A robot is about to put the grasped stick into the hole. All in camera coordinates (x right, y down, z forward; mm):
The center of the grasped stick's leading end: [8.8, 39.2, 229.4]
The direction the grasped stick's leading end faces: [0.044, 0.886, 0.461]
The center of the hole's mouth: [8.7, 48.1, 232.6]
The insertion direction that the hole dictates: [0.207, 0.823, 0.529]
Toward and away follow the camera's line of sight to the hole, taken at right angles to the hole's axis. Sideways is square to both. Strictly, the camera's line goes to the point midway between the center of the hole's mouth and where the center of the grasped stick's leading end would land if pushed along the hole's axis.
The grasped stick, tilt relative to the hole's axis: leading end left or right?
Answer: left
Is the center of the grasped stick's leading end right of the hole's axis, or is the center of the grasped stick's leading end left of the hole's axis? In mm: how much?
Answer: right, 2.4 mm
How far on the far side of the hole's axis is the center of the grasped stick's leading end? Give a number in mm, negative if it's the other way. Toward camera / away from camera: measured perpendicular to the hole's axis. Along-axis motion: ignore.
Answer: 1.8
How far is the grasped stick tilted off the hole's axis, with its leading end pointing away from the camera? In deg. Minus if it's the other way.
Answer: -3.9
